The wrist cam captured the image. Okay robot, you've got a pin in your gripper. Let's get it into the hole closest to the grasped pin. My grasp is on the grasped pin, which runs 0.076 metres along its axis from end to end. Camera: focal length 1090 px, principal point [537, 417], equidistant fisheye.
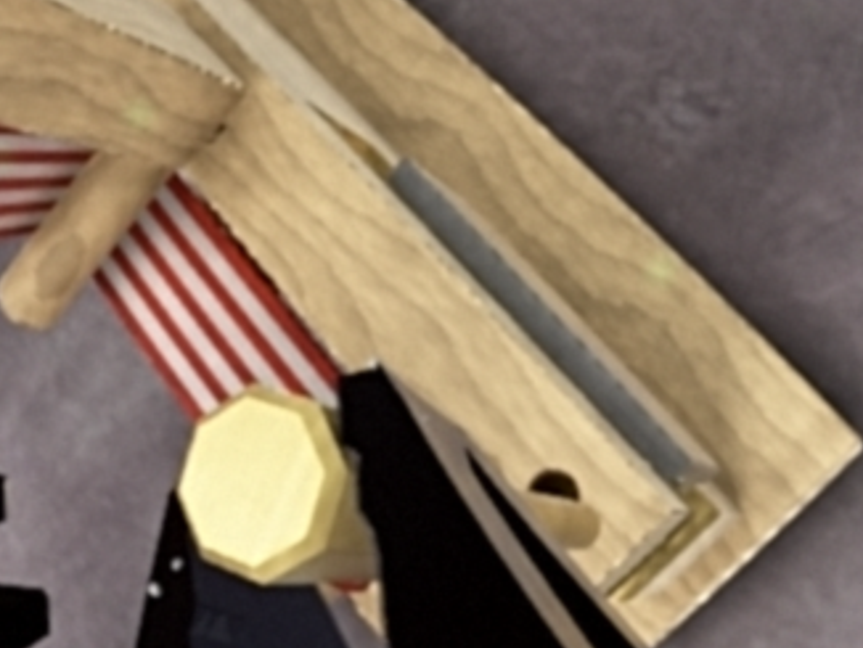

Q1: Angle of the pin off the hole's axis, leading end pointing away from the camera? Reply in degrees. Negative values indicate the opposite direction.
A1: +1
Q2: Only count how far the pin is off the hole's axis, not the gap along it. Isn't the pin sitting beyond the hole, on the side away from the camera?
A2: No
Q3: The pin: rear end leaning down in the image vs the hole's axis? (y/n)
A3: No
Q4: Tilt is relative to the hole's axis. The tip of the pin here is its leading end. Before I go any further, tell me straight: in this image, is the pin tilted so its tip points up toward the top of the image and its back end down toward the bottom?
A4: No
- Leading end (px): [580, 527]
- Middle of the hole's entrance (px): [552, 496]
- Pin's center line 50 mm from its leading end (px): [420, 505]
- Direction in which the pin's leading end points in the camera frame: [0.30, 0.13, 0.95]
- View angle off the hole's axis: 18 deg
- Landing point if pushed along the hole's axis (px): [603, 526]
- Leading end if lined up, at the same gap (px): [526, 494]
